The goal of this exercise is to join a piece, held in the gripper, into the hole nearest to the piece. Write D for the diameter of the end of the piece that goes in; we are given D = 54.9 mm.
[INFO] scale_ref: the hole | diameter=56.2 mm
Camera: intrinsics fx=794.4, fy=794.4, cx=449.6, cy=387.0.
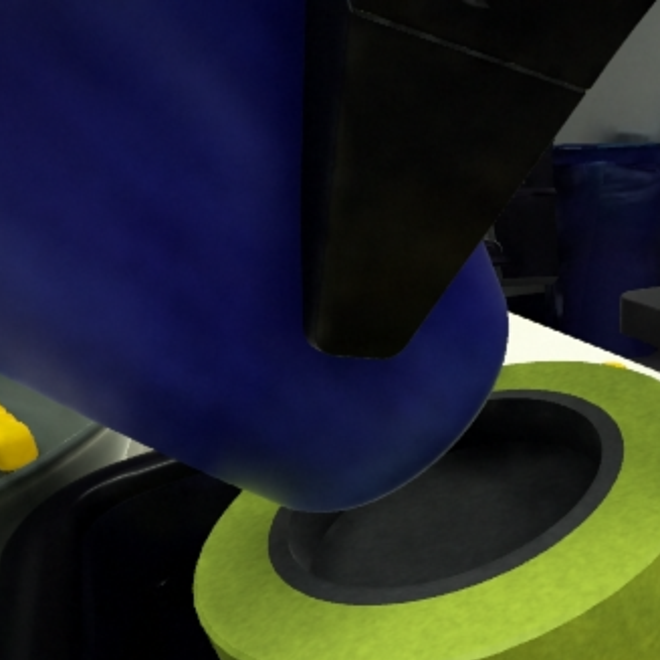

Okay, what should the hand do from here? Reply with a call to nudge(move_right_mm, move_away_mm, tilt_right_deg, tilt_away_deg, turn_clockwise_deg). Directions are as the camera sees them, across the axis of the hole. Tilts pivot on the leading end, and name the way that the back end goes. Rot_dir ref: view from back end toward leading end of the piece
nudge(3.5, -5.7, 20, 12, 0)
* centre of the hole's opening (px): (441, 478)
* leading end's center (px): (389, 393)
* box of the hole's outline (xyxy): [288, 398, 602, 588]
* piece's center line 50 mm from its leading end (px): (173, 167)
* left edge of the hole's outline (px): (287, 535)
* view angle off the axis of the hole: 61°
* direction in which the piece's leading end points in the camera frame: [0.55, 0.62, 0.56]
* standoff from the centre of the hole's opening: 15.9 mm
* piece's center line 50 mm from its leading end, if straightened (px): (280, 98)
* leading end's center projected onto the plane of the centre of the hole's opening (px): (417, 470)
